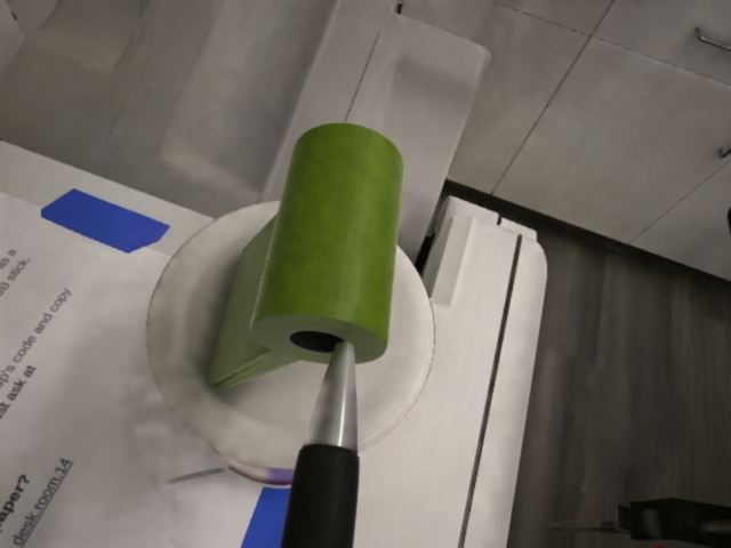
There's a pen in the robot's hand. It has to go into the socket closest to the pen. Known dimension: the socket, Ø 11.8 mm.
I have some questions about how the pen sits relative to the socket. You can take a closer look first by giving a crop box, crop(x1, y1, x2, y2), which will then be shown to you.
crop(170, 190, 490, 510)
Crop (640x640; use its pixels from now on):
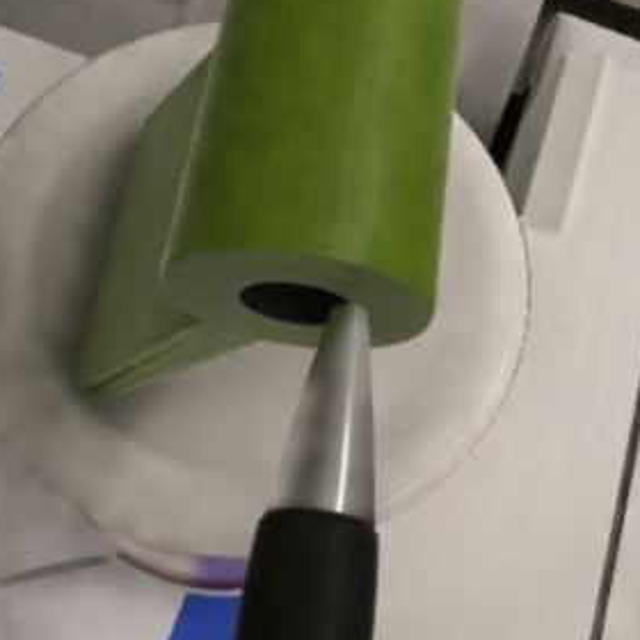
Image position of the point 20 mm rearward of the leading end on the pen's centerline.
[318, 536]
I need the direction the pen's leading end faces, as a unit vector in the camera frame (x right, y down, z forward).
[0.10, -0.83, 0.54]
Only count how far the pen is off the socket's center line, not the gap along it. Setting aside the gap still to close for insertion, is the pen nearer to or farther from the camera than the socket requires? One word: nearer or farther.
nearer
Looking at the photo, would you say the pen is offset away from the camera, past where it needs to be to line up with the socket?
No
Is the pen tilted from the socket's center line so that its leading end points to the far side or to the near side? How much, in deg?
Far side, 4°
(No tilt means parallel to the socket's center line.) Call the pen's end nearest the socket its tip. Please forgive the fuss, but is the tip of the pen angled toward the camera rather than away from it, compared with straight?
No
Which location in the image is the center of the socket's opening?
[297, 304]
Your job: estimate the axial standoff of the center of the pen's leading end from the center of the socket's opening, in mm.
2.8 mm
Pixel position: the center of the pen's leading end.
[349, 311]
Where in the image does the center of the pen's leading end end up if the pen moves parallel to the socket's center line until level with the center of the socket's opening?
[353, 283]
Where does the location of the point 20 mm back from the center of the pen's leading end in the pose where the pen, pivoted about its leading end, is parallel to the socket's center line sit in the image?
[318, 539]
